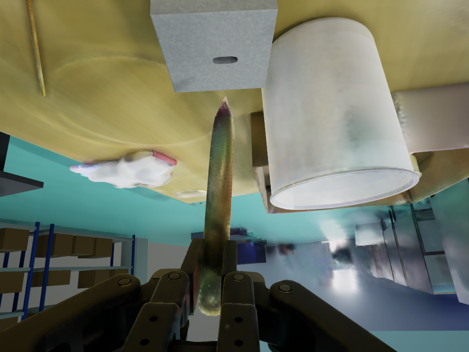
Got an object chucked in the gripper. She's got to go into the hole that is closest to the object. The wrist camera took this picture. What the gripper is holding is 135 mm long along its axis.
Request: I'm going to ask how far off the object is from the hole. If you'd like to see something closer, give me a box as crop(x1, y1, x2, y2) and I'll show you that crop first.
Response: crop(130, 0, 300, 170)
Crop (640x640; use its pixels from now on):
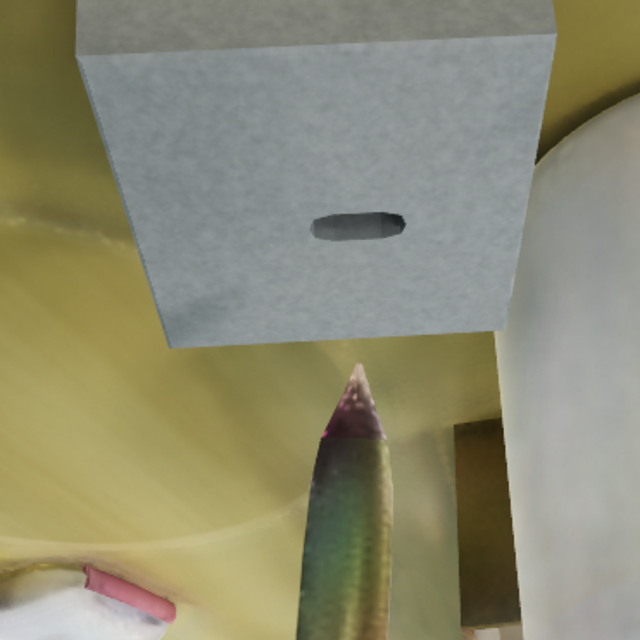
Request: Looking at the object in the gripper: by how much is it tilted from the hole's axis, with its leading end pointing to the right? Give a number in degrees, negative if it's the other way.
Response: +7.0
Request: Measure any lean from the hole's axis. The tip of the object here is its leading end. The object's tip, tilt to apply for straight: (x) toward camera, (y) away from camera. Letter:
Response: y
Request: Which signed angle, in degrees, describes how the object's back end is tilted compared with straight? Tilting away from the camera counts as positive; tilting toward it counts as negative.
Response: +3.3°
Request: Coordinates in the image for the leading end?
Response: (359, 363)
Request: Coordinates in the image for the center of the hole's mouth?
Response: (357, 226)
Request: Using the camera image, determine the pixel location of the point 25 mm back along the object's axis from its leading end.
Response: (350, 492)
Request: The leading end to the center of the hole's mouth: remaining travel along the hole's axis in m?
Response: 0.030 m
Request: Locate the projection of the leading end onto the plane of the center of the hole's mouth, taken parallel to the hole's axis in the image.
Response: (349, 226)
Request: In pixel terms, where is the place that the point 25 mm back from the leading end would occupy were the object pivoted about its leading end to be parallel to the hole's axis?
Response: (367, 489)
